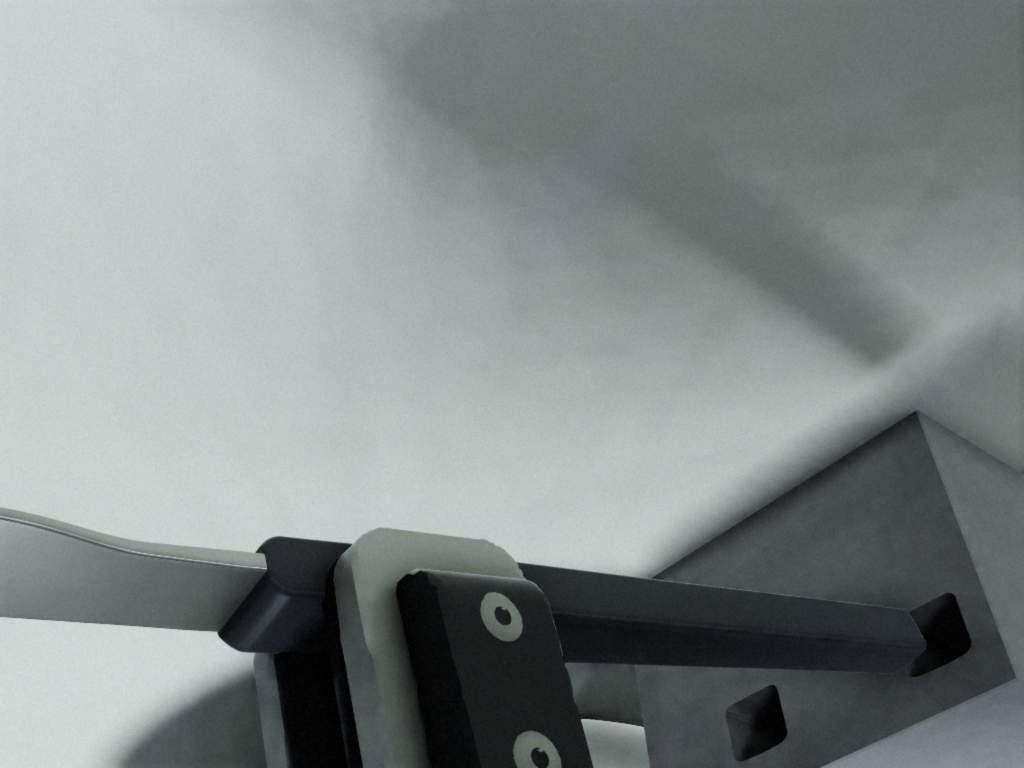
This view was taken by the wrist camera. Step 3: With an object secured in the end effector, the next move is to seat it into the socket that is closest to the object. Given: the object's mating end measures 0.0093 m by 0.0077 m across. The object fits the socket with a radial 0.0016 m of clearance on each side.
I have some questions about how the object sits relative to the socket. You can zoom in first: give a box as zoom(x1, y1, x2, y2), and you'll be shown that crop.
zoom(774, 518, 1024, 768)
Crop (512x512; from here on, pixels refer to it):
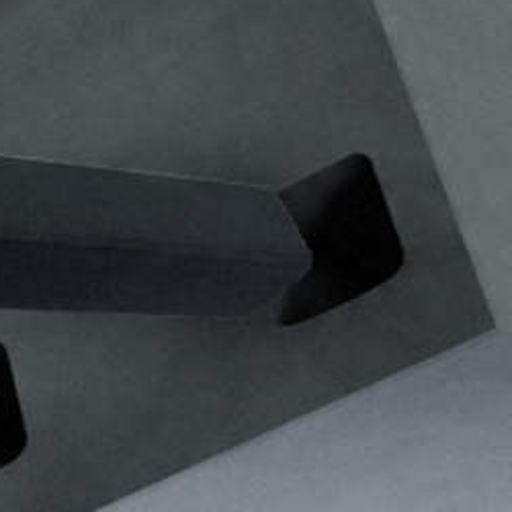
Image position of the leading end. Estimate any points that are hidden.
(257, 254)
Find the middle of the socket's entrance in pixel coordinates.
(321, 241)
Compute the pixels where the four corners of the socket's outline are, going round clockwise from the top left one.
(237, 213), (366, 146), (410, 271), (275, 336)
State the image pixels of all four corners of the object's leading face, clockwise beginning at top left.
(194, 241), (273, 181), (324, 267), (241, 327)
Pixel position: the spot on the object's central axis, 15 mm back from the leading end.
(139, 245)
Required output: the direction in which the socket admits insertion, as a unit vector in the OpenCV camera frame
[0.77, 0.37, 0.52]
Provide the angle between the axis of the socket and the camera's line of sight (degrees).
36
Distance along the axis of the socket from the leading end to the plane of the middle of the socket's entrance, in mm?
6.3 mm
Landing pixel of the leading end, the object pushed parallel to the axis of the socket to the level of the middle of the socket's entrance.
(305, 274)
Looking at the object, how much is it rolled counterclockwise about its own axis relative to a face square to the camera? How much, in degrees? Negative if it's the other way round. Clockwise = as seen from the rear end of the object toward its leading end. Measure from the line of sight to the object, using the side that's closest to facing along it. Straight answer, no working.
35
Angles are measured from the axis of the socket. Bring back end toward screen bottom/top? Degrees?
Toward screen top, 11°
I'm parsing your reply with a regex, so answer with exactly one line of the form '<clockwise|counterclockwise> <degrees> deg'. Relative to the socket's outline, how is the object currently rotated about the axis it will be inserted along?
counterclockwise 7 deg
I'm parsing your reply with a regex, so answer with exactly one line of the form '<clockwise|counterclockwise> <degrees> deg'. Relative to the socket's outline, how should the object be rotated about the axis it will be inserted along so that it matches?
clockwise 7 deg
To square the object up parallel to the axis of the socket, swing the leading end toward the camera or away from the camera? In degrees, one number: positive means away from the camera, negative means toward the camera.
-6
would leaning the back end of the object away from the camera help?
yes
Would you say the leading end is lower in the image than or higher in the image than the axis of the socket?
lower
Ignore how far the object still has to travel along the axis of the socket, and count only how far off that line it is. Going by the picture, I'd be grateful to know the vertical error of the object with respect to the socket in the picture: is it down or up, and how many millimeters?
Down, 2.9 mm
